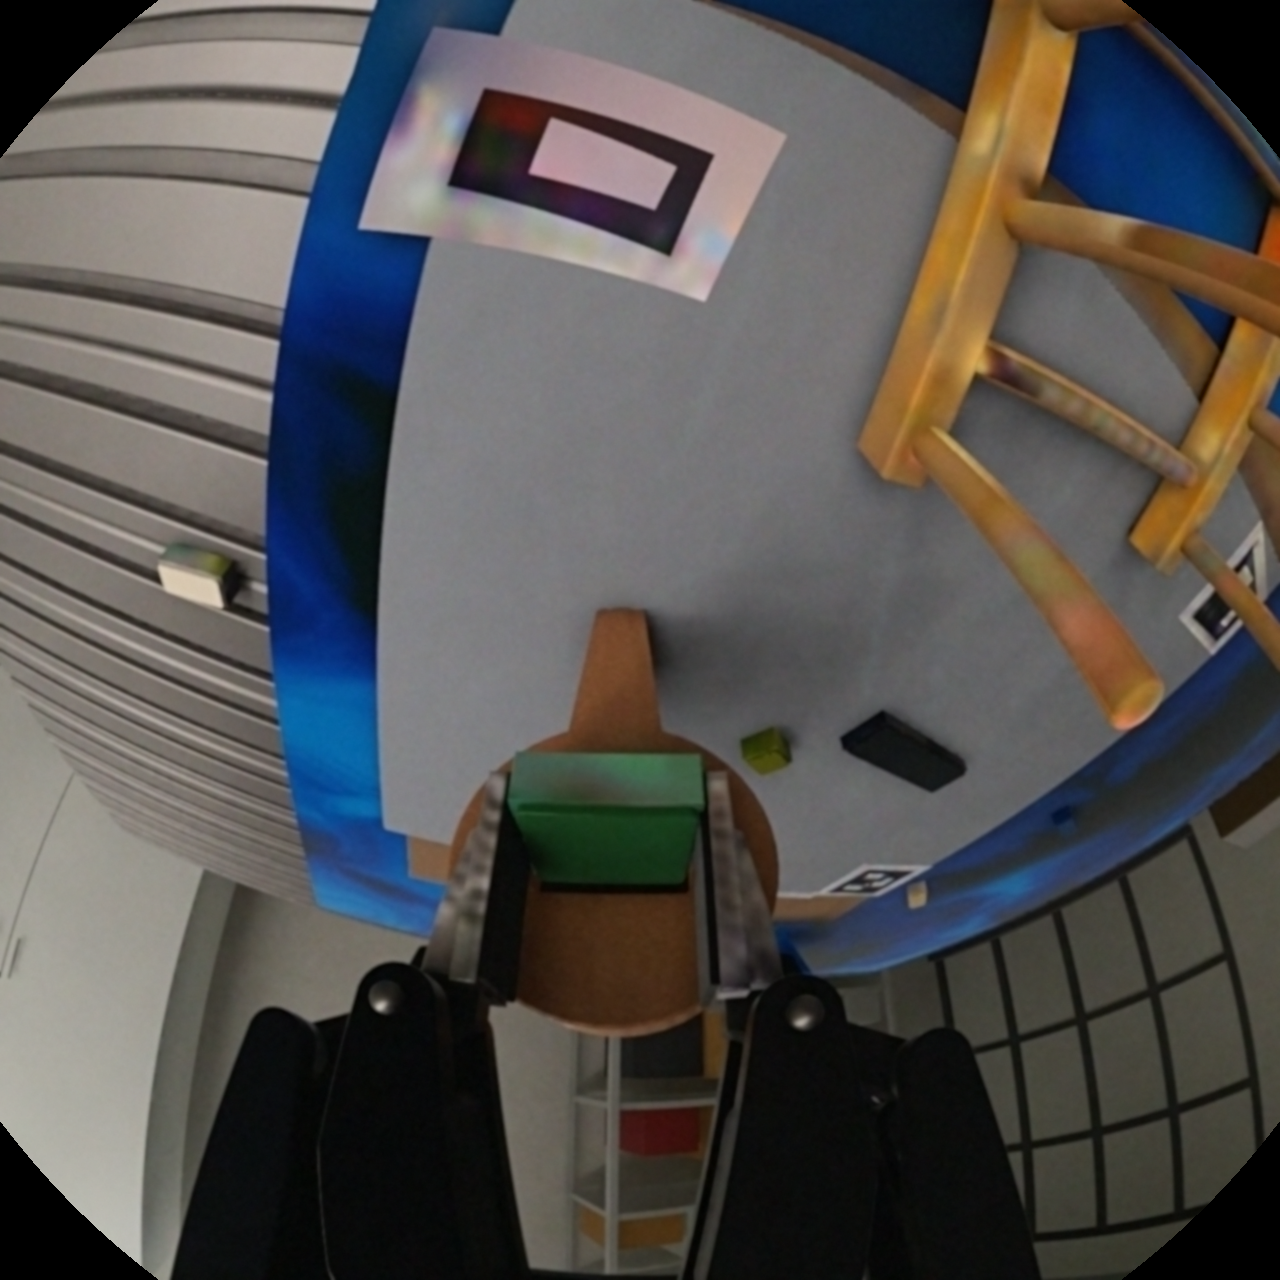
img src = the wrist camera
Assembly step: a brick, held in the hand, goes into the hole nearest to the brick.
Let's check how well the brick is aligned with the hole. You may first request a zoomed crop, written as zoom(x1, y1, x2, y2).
zoom(530, 720, 820, 1010)
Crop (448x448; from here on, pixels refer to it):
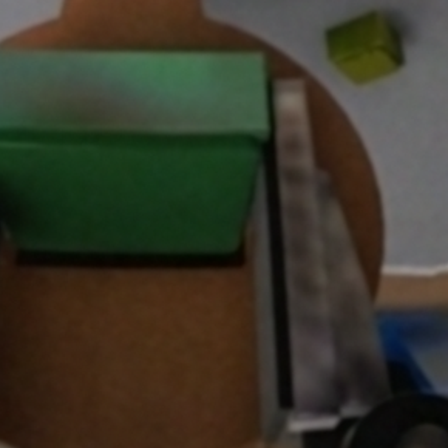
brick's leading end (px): [125, 218]
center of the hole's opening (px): [123, 217]
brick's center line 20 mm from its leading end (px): [121, 149]
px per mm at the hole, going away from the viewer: 6.5
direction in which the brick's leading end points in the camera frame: [-0.02, 0.73, 0.68]
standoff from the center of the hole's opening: 4 mm
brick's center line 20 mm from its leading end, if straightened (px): [112, 157]
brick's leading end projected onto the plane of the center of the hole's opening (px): [127, 229]
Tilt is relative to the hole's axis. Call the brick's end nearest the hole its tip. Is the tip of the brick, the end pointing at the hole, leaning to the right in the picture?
No
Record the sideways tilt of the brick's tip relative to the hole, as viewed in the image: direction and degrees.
Left, 3°
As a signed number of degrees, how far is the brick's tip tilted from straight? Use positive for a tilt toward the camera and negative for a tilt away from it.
+2°
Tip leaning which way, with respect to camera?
Toward the camera.
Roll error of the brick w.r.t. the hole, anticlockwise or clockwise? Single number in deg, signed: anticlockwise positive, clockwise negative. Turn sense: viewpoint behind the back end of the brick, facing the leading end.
1
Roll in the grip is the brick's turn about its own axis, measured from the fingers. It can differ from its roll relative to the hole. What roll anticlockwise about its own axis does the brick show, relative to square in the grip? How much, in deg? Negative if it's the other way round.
1
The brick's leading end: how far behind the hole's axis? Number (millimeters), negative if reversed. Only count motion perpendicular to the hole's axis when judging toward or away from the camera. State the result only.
-2
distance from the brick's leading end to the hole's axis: 2 mm
